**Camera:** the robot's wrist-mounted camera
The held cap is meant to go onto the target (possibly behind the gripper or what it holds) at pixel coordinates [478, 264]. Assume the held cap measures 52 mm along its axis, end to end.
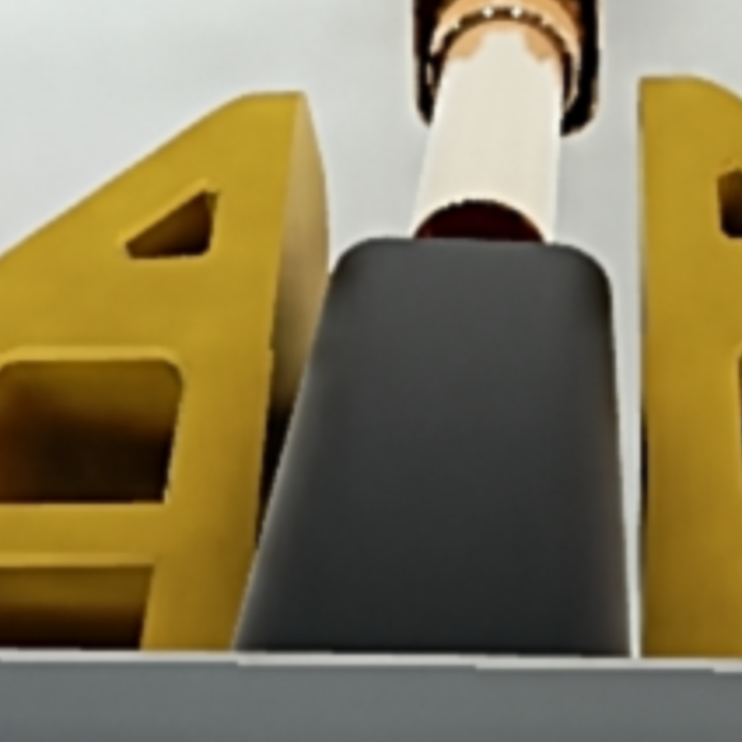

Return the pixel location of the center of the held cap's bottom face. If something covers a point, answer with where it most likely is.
(467, 369)

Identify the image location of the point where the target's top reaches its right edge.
(552, 273)

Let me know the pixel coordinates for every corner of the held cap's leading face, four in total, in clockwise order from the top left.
(328, 233), (615, 245), (602, 500), (328, 485)

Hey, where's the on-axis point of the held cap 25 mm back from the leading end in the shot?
(442, 619)

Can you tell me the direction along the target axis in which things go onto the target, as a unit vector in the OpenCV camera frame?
[0.15, -0.41, 0.90]

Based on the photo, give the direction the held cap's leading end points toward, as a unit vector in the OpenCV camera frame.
[0.13, -0.35, 0.93]

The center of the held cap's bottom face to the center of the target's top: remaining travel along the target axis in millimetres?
21.9 mm

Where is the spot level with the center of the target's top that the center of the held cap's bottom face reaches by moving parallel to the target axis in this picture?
(488, 199)

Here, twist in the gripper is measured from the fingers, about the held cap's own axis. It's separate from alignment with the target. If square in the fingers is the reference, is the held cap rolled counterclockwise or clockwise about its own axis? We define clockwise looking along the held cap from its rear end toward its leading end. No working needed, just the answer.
Clockwise

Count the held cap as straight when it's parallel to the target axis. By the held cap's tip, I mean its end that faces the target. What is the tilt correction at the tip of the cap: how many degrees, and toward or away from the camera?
4° toward the camera

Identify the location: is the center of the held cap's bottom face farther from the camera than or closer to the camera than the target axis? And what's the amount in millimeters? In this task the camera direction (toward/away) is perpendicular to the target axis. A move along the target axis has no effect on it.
Closer, 4.5 mm

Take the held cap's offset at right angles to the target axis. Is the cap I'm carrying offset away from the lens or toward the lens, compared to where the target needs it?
It's offset toward the lens.
